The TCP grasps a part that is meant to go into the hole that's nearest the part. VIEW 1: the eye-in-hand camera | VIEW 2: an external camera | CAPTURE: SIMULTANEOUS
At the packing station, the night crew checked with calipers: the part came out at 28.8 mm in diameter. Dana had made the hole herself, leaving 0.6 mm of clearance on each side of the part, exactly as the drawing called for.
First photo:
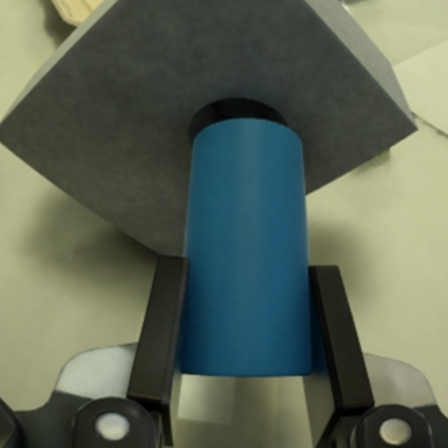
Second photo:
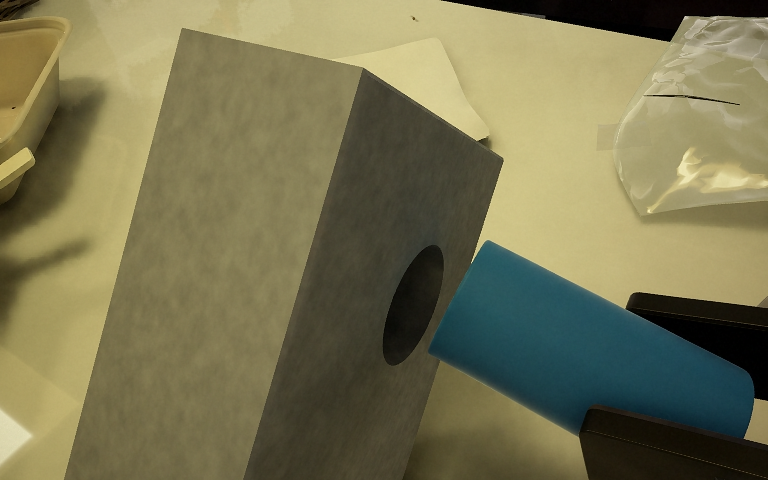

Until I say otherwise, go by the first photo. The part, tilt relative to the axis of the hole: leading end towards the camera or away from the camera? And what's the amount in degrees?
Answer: towards, 16°
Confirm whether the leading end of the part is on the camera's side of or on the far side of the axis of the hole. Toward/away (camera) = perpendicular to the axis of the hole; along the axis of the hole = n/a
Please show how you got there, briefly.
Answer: The first photo: leading end at [247, 147], hole at [238, 138]
The second photo: leading end at [457, 295], hole at [415, 305]
Let g be the gap along the axis, d the offset away from the first photo's camera, and s the offset to the right in the first photo
s ≈ 2.6 mm
In the first photo it looks 2.2 mm out along the axis: 0.68 g + 0.73 d - 0.01 s = 2.2
In the second photo it looks 7.9 mm out along the axis: 0.94 g + 0.28 d + 0.19 s = 7.9
Solving: g = 9.6 mm, d = -5.9 mm
Final answer: camera's side
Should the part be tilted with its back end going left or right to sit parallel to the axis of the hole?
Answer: left
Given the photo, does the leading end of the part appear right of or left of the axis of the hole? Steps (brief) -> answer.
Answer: Leading end at [247, 147], hole at [238, 138]
Gap along the axis ≈ 9.6 mm
Pushed straight in, it lands at [248, 123]
Its miss has a component of 9.0 px right
Scale that way ≈ 3.49 px/mm
Offset = 9.0 / 3.49 = 2.6 mm
Final answer: right
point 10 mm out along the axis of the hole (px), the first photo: [237, 162]
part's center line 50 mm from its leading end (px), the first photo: [245, 338]
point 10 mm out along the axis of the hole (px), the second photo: [453, 320]
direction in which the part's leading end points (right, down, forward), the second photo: [-0.87, -0.46, 0.19]
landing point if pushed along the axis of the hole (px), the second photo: [419, 281]
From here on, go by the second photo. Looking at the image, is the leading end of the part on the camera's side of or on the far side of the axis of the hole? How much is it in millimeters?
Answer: camera's side, 3.3 mm
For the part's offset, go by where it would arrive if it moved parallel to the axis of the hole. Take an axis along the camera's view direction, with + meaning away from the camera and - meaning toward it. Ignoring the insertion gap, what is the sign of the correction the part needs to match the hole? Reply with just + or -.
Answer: +
